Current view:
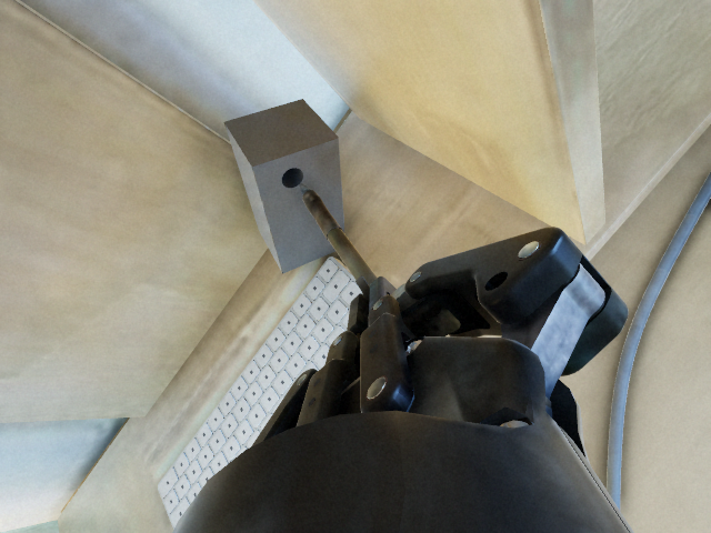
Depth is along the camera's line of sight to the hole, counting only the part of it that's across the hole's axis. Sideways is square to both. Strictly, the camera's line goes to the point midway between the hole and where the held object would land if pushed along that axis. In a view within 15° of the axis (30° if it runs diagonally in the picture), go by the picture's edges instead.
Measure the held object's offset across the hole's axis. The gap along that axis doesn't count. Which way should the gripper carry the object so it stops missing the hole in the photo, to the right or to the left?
It should carry it to the left.
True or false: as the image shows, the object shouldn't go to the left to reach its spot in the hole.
False
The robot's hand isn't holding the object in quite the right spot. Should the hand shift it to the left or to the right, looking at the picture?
It should shift it to the left.
